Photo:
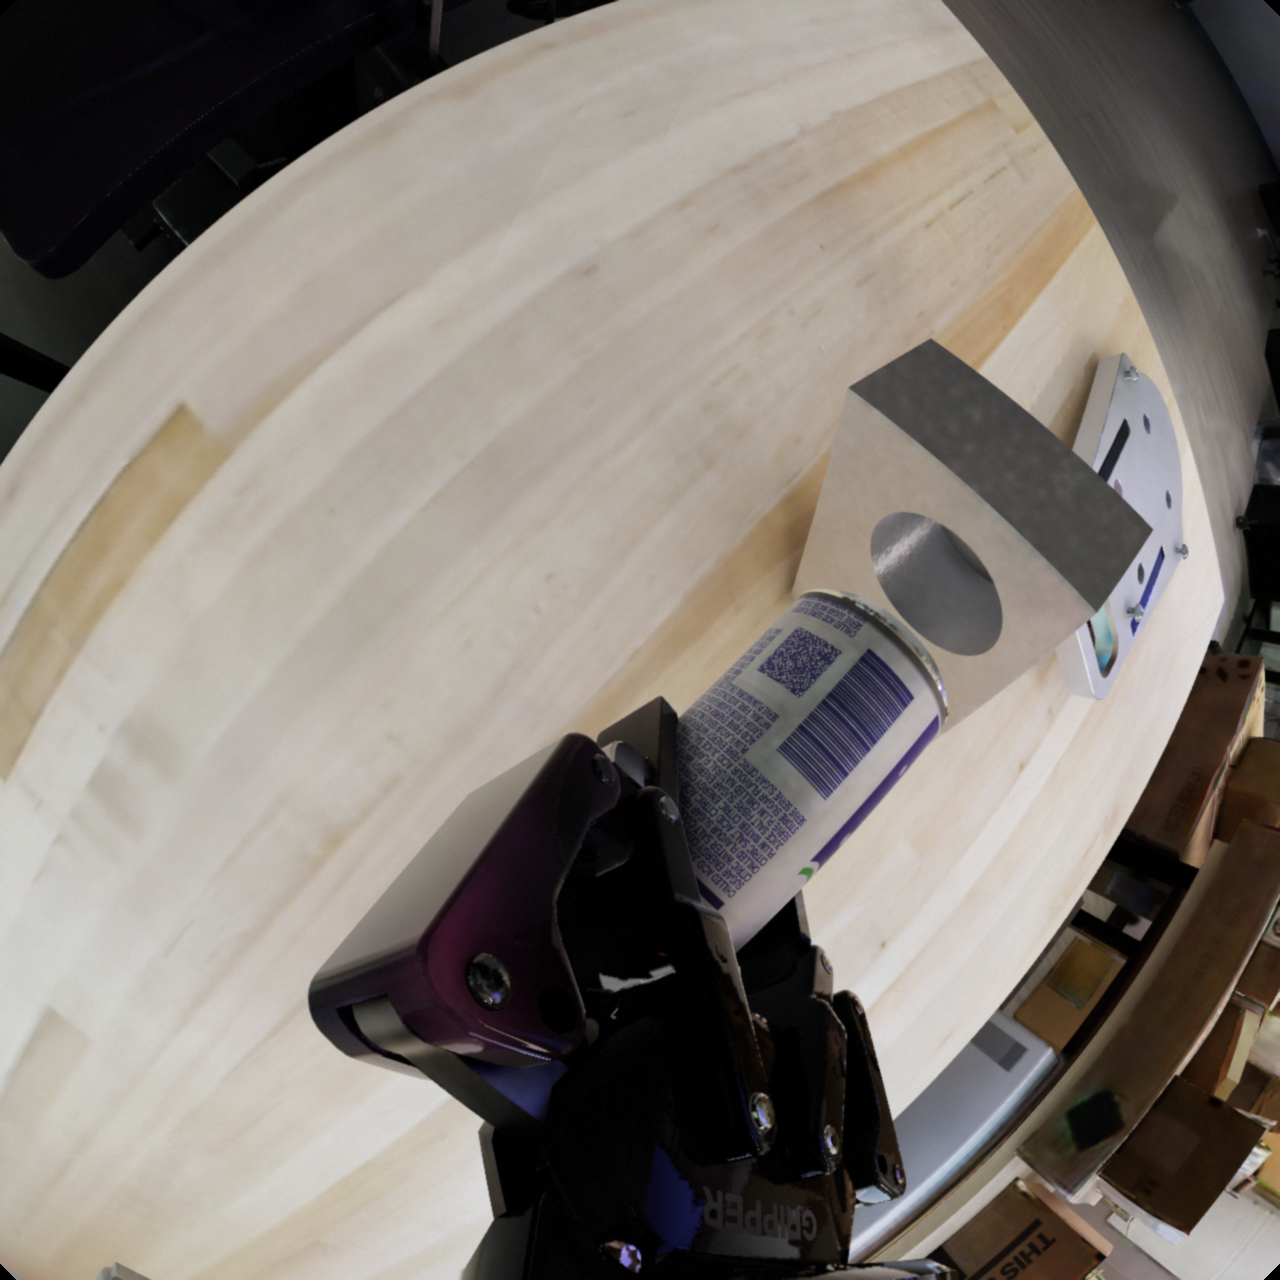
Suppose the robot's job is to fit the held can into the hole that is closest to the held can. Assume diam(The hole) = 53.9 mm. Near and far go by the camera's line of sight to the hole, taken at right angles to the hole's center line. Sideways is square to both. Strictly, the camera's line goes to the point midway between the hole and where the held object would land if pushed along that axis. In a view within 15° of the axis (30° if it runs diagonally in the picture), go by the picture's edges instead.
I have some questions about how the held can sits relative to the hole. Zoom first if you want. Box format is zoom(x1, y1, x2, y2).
zoom(460, 290, 1120, 950)
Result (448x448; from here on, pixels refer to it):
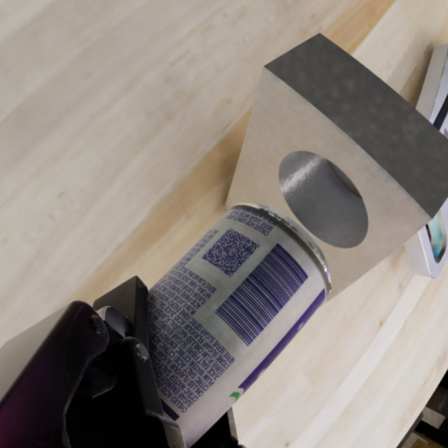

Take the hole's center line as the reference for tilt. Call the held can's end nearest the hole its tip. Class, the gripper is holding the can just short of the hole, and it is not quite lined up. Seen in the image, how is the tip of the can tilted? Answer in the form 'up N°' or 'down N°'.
up 6°

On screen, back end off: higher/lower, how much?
Lower, 6°

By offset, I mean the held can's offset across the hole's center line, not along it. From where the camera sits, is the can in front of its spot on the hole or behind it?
in front

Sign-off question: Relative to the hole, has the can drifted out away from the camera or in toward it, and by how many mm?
In toward the camera, 12.0 mm

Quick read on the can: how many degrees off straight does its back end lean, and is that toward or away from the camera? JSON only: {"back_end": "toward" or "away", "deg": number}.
{"back_end": "away", "deg": 4}

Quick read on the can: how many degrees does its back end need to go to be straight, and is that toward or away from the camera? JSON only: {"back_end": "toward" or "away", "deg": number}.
{"back_end": "toward", "deg": 4}
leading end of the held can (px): (285, 244)
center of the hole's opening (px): (321, 201)
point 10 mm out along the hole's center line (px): (308, 213)
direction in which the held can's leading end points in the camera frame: [0.72, -0.68, 0.15]
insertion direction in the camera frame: [0.79, -0.58, 0.19]
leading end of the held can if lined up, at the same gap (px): (270, 247)
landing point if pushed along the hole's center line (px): (337, 196)
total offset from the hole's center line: 12.5 mm
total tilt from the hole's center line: 7 degrees
